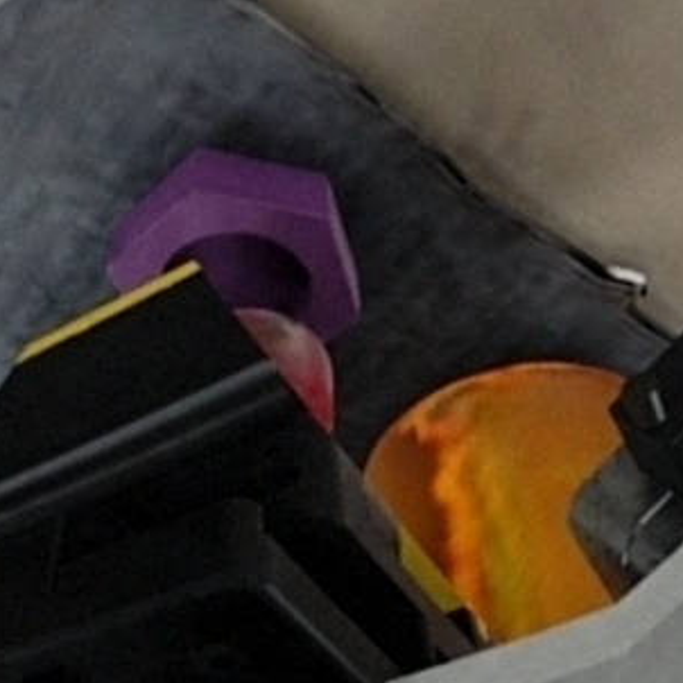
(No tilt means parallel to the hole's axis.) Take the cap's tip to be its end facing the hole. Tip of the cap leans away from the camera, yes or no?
Yes
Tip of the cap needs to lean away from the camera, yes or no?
No
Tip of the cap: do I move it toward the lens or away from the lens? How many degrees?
Toward the lens, 6°
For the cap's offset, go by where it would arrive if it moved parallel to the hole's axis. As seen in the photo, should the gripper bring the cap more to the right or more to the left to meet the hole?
It should bring it more to the left.
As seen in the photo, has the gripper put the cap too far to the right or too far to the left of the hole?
It has put it too far to the right.
